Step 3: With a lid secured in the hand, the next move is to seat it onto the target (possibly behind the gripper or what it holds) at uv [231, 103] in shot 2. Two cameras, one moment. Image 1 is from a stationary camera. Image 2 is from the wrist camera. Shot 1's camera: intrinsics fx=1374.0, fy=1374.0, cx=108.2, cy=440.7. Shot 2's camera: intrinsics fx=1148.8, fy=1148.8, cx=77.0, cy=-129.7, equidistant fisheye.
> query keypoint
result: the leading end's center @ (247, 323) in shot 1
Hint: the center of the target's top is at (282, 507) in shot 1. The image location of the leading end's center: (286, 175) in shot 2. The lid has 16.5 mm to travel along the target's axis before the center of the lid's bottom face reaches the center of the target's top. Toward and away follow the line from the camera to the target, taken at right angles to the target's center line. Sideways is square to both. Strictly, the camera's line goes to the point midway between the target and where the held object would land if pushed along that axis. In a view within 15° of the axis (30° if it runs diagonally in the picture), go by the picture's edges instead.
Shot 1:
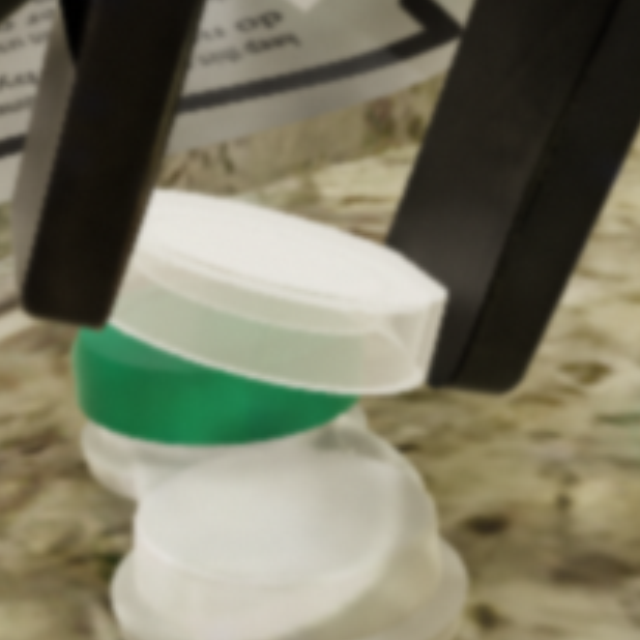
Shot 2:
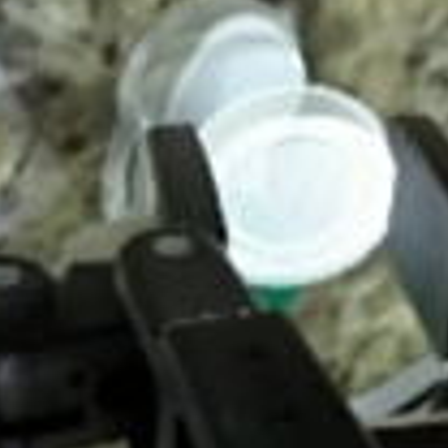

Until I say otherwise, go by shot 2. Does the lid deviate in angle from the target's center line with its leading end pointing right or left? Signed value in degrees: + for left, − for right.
-16
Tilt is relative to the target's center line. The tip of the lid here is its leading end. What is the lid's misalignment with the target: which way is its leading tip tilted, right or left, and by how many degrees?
Right, 16 degrees
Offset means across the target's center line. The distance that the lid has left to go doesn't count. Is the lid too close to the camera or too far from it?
Too far
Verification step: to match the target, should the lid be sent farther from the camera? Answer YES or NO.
NO
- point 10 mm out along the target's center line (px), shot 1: (277, 405)
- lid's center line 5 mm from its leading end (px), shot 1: (262, 268)
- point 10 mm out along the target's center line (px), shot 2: (259, 134)
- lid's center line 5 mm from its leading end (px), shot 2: (291, 195)
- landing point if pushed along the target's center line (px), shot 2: (238, 122)
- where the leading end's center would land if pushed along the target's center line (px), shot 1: (256, 490)
